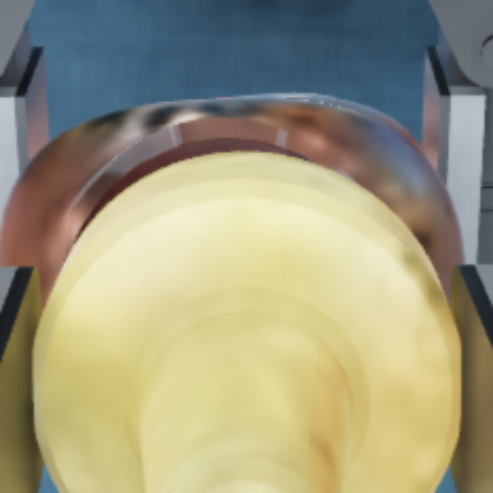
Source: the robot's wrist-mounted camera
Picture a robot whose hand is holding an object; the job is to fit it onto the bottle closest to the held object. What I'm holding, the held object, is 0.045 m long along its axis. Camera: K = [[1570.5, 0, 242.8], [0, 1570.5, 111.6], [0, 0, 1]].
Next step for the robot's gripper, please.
Tilt the object's tail end 9.0 degrees toward the top of the picture, pivoting on its leading end. Move the object 1.9 mm left and 3.2 mm toward the top of the picture. Then push it straight on.
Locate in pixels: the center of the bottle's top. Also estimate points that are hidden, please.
[229, 309]
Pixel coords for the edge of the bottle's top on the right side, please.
[399, 309]
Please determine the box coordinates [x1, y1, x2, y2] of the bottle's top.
[61, 140, 397, 477]
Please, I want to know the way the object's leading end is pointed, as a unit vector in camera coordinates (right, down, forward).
[0.00, -0.15, 0.99]
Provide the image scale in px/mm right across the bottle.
9.2
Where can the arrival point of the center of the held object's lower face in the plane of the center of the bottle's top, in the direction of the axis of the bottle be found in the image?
[247, 338]
